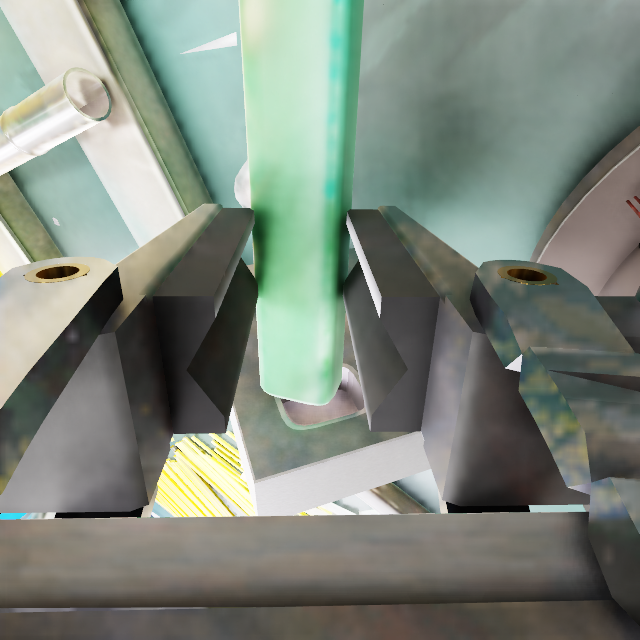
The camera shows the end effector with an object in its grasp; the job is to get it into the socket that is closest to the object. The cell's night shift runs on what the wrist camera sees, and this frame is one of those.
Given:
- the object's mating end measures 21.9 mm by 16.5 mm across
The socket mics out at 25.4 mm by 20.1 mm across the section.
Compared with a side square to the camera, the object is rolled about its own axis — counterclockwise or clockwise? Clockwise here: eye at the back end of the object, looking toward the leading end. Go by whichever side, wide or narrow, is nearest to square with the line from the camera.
clockwise

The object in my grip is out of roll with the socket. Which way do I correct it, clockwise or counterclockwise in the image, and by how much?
Counterclockwise, by 39°.

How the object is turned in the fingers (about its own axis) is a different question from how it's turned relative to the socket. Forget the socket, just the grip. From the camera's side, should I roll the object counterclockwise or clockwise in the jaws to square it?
counterclockwise

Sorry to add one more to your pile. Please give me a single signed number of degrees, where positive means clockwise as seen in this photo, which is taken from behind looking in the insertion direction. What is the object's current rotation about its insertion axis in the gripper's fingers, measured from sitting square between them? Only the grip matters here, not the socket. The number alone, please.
20

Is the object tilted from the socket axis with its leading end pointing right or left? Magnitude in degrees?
right, 1°

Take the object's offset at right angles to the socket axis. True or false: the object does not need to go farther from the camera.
False

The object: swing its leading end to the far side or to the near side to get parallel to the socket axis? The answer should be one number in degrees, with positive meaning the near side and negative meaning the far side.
-10
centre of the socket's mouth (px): [322, 394]
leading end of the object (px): [301, 386]
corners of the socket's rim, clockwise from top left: [273, 381], [347, 363], [373, 407], [292, 430]
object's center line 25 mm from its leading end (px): [302, 310]
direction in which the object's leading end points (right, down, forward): [-0.02, 0.88, 0.48]
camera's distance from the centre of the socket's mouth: 14.2 cm
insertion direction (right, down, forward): [-0.03, 0.78, 0.63]

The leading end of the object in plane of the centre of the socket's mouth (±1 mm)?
no
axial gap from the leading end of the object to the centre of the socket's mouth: 7.7 mm
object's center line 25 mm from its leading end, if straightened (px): [302, 320]
